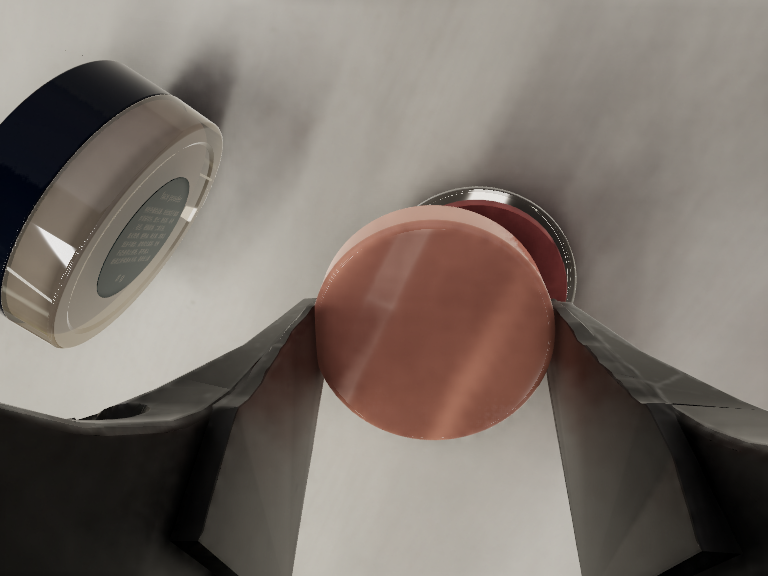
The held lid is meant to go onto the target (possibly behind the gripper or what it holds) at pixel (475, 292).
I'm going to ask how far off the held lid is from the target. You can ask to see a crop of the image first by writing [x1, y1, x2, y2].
[190, 100, 660, 570]
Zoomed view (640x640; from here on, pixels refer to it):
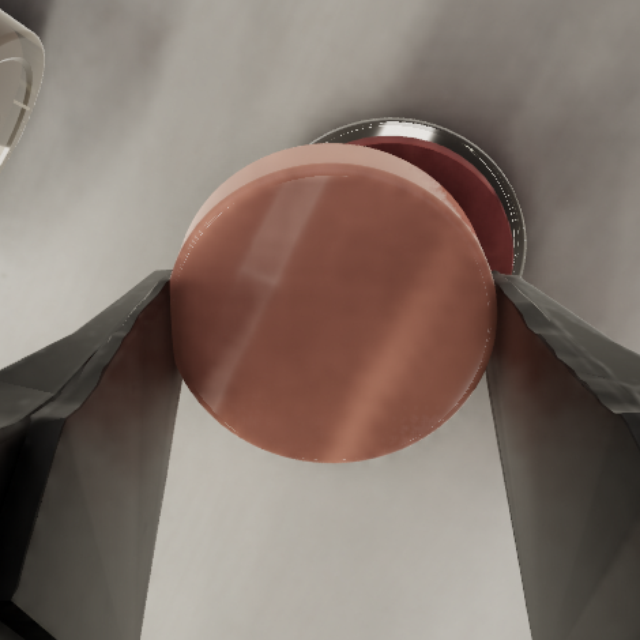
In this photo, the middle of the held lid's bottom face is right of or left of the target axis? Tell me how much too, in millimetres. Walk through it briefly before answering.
Leading end at (328, 294), target at (388, 261)
Gap along the axis ≈ 17.4 mm
Pushed straight on, it lands at (334, 258)
Its miss has a component of 53.5 px left
Scale that way ≈ 5.05 px/mm
Offset = 53.5 / 5.05 = 10.6 mm
Final answer: left, 10.6 mm
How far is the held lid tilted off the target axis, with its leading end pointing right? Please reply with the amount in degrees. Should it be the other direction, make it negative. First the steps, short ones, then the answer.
Leading end at (328, 294)
10 mm back along its center line: (329, 317)
If it were straight, that would be at (324, 318)
The difference has a component of 4.2 px right
At about 5.9 px/mm, that's 4.2 / 5.9 = 0.7 mm
Its back end leans asin(0.7 / 10) = 4° that way, so its leading end points left
Final answer: -4
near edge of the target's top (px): (399, 141)
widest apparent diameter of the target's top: 247 px
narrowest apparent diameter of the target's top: 224 px
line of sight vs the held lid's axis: 24 degrees
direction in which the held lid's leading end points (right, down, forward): [0.07, -0.36, 0.93]
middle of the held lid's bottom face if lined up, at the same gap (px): (387, 298)
